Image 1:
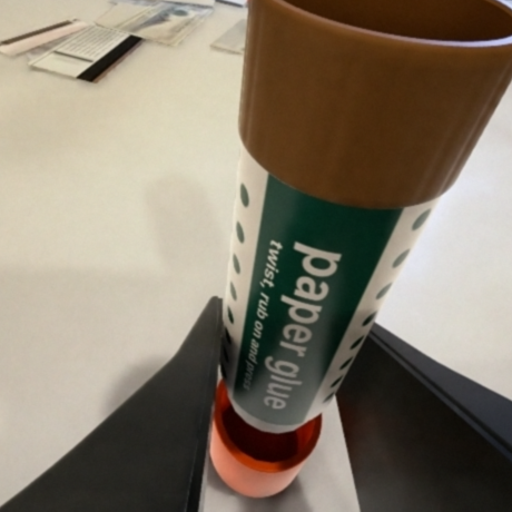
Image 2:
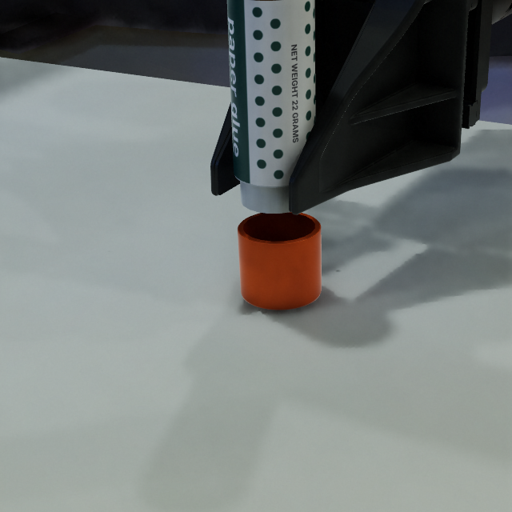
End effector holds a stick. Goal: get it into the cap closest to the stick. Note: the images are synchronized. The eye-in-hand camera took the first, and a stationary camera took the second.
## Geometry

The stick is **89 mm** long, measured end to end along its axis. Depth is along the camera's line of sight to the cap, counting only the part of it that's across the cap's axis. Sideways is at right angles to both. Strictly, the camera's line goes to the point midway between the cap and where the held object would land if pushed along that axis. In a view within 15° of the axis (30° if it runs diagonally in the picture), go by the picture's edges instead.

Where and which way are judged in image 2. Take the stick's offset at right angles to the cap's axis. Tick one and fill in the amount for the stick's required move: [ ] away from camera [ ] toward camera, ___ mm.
Away from camera, 2 mm

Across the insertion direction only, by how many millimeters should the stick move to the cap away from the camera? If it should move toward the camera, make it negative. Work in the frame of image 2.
+2 mm

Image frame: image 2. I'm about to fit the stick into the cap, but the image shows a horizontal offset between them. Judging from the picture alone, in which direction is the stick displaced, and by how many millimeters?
Left, 1 mm.
